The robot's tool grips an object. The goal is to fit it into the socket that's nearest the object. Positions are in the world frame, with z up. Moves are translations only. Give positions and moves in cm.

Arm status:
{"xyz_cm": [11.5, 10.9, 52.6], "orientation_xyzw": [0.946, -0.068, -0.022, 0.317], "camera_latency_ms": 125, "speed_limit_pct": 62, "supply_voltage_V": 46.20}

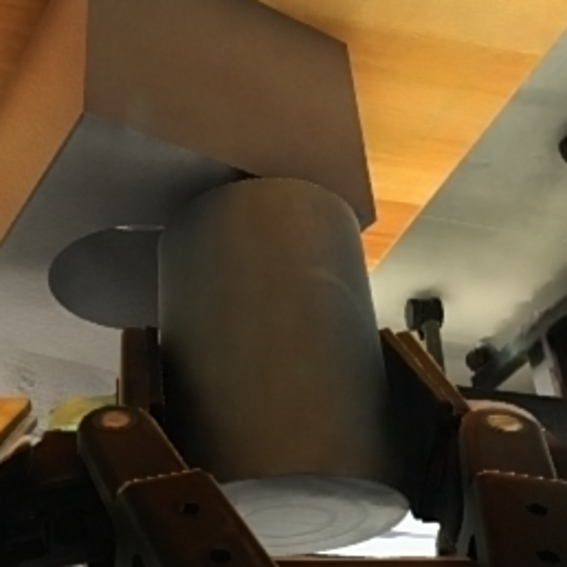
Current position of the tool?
[11.5, 10.9, 52.6]
